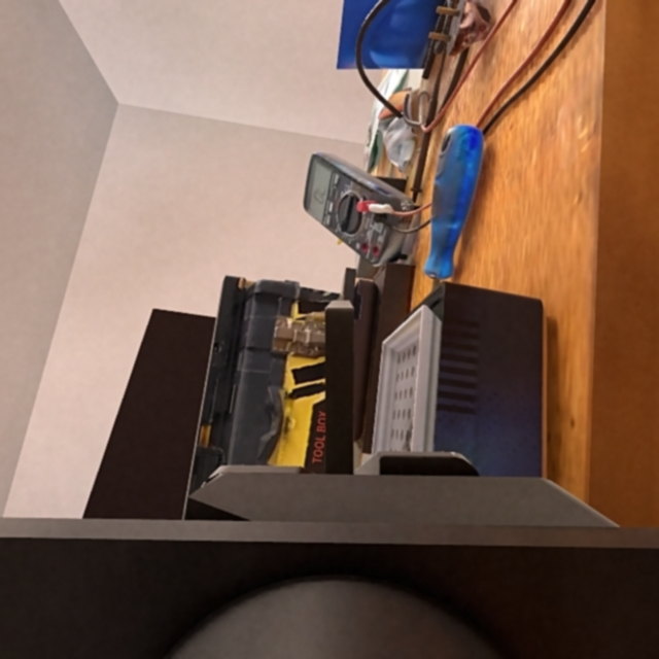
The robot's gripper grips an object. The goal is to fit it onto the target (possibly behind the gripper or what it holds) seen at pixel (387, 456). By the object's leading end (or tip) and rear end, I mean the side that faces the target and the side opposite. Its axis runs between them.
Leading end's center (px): (350, 451)
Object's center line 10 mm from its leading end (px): (329, 451)
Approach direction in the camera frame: [0.99, 0.14, 0.05]
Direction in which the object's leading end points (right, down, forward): [1.00, 0.00, -0.03]
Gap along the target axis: 18 mm
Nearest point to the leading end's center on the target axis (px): (349, 451)
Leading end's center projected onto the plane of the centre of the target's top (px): (389, 456)

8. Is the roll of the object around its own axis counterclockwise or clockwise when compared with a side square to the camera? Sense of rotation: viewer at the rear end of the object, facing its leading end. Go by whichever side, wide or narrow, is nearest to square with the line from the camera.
Clockwise

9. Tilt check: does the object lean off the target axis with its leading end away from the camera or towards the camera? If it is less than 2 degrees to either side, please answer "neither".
Towards

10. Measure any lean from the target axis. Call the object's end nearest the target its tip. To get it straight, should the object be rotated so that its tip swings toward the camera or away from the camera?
Away from the camera

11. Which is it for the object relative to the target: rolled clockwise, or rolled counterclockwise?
Clockwise

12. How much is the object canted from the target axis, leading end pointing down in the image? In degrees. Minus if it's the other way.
-7

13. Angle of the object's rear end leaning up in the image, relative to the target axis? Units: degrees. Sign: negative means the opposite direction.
-7
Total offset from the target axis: 4 mm
